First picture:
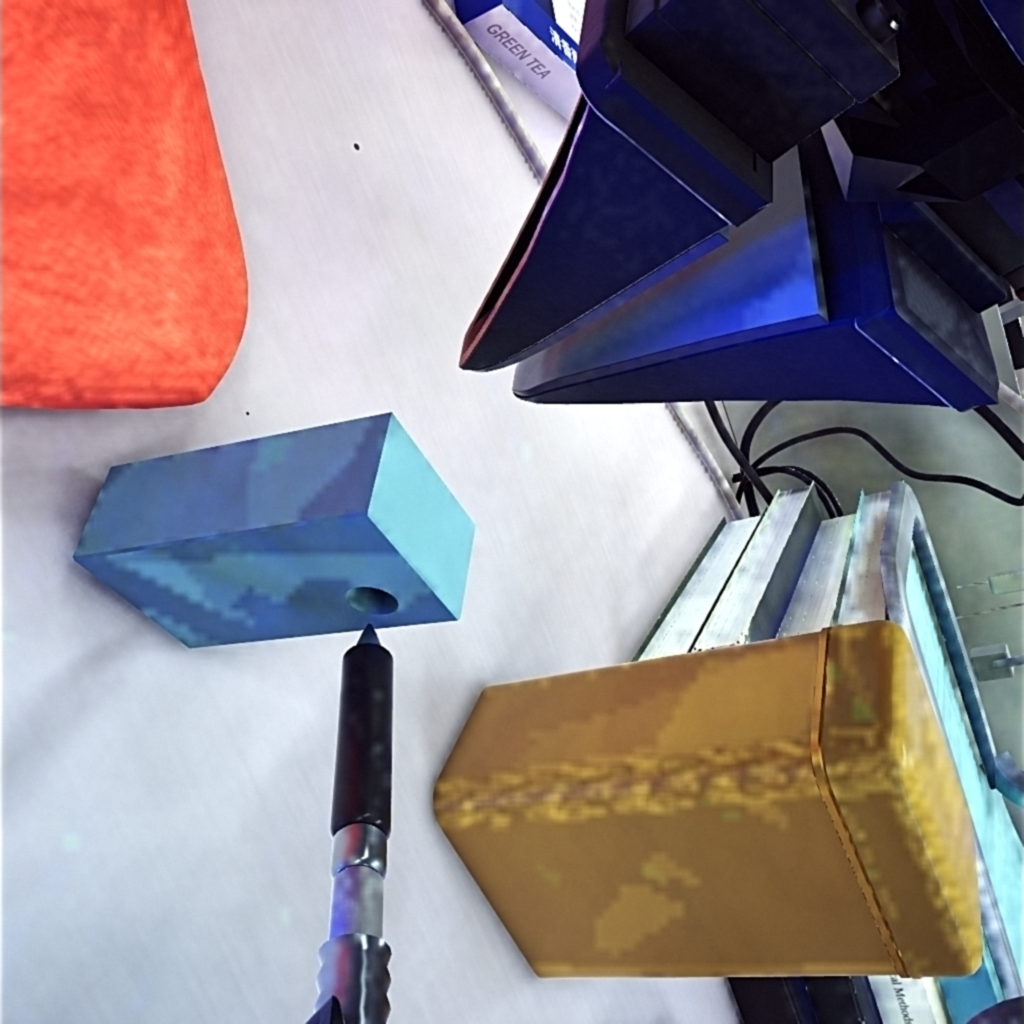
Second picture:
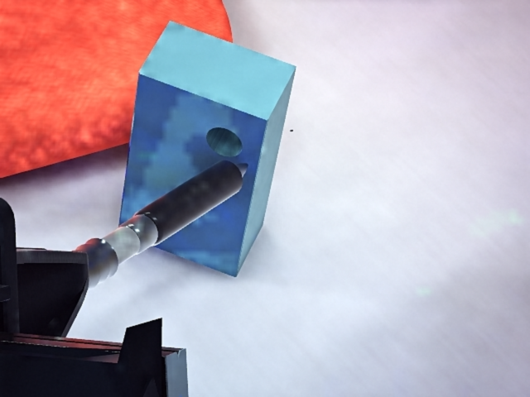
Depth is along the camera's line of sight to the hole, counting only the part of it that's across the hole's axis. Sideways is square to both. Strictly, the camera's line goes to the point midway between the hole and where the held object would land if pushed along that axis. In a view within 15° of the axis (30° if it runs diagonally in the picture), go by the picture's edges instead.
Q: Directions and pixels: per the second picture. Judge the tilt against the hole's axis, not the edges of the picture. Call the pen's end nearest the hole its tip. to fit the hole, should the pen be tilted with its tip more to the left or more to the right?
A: left
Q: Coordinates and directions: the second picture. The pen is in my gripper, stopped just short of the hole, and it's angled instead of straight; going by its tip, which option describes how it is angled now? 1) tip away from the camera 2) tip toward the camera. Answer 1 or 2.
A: 1
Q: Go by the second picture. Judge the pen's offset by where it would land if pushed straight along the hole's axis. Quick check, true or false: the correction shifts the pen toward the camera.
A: True
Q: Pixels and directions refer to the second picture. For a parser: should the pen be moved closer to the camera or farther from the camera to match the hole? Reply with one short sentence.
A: It should be moved closer to the camera.
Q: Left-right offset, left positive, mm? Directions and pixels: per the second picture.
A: -8.5 mm
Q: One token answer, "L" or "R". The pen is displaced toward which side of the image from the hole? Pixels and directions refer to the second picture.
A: R
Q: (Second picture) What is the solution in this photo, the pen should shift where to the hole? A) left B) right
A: A
